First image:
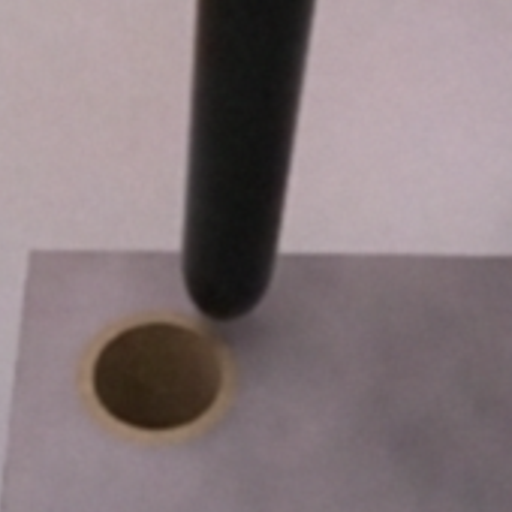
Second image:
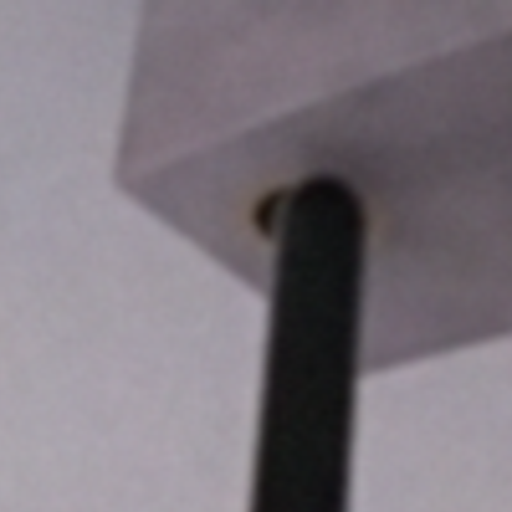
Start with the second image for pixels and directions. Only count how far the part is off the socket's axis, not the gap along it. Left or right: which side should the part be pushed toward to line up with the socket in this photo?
left
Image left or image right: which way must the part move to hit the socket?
Image left
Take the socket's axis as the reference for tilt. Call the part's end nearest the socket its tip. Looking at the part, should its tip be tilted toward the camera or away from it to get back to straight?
toward
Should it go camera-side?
No.
